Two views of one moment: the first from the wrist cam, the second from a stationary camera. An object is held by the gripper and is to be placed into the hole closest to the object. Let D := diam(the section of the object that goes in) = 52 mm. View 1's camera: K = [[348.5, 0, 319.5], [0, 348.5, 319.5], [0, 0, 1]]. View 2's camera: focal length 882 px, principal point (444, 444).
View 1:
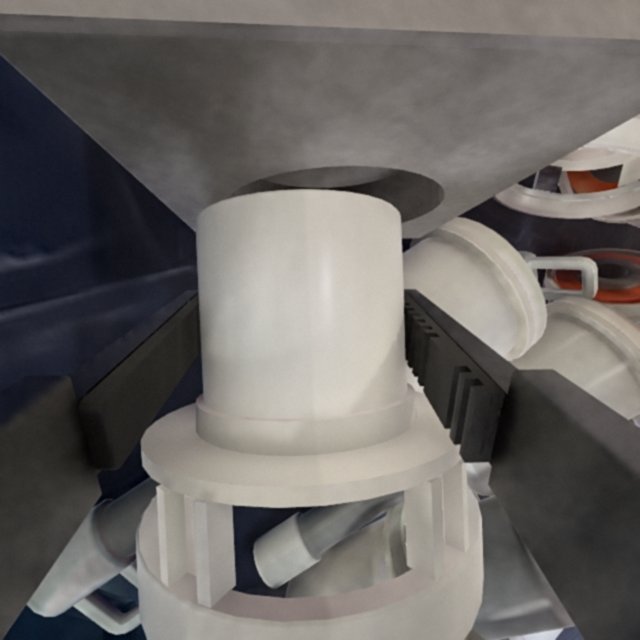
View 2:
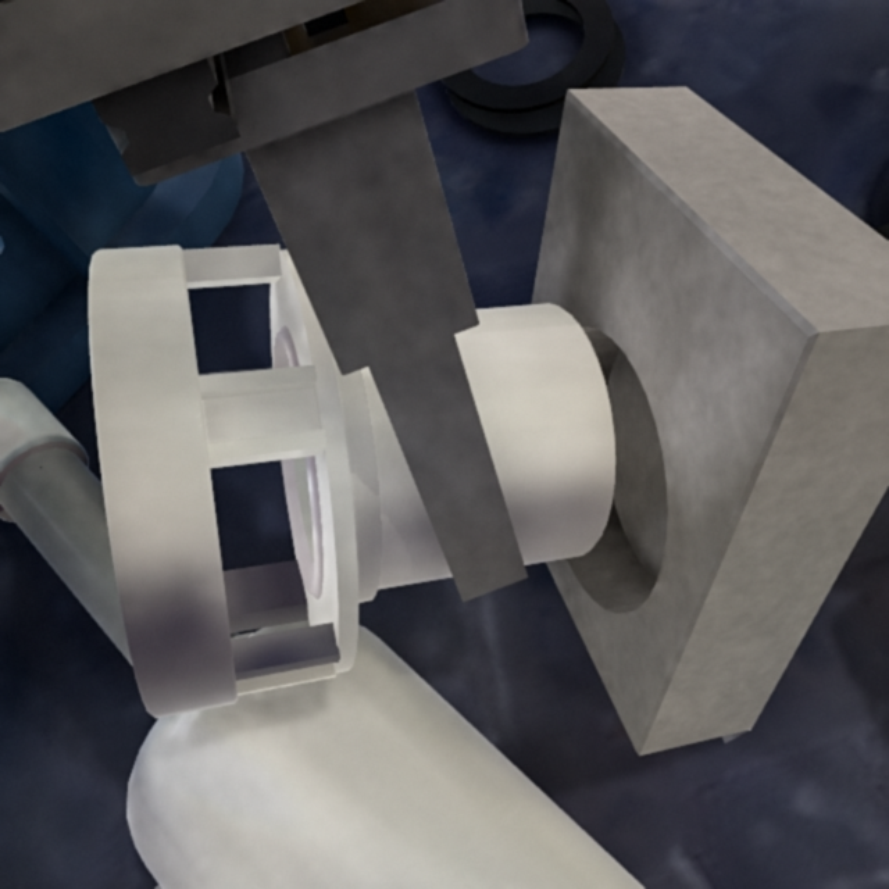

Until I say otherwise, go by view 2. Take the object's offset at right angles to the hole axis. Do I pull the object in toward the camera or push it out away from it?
Pull it in toward the camera, 4.6 mm.
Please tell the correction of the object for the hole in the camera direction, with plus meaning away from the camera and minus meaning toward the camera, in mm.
-4.6 mm
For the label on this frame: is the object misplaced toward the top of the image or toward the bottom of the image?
Top
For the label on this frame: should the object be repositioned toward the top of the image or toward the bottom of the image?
Bottom
